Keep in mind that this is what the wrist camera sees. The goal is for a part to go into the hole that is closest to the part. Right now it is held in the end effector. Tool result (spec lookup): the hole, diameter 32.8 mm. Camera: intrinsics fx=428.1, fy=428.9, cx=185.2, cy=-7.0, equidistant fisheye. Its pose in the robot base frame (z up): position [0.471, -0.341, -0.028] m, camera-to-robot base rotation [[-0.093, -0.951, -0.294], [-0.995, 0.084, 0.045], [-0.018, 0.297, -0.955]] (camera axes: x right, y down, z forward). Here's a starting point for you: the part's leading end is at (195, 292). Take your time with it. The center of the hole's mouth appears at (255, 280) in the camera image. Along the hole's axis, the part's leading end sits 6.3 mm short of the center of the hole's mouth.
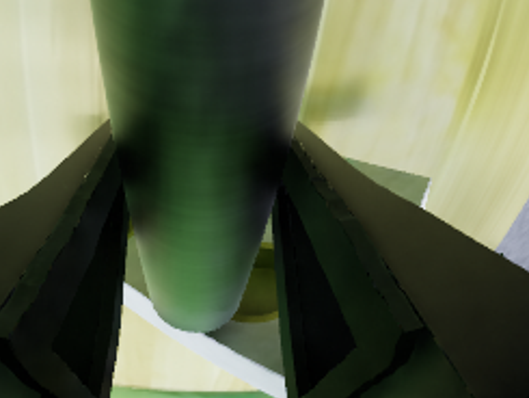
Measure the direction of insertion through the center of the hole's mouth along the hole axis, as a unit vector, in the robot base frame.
[-1.00, -0.05, 0.00]
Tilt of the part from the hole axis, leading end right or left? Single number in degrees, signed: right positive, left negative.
-7
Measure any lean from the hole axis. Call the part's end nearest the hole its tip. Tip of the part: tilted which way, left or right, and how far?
7° to the left
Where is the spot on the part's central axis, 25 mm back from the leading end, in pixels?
(196, 268)
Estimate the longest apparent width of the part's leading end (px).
91
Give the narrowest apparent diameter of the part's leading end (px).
80
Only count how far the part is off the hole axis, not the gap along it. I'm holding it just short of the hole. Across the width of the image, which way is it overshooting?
To the left.
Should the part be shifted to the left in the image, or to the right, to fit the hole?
It should be shifted to the right.
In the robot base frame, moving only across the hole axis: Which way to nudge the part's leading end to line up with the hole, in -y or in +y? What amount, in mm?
21.4 mm -y
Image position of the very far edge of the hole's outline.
(248, 248)
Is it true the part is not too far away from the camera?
Yes
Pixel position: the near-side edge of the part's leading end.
(199, 333)
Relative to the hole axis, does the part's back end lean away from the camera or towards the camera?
towards
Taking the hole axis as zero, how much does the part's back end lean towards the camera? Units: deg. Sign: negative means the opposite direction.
+16
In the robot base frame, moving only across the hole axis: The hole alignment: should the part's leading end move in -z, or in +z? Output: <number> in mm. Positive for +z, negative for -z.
-7.0
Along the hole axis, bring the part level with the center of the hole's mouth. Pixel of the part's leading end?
(198, 300)
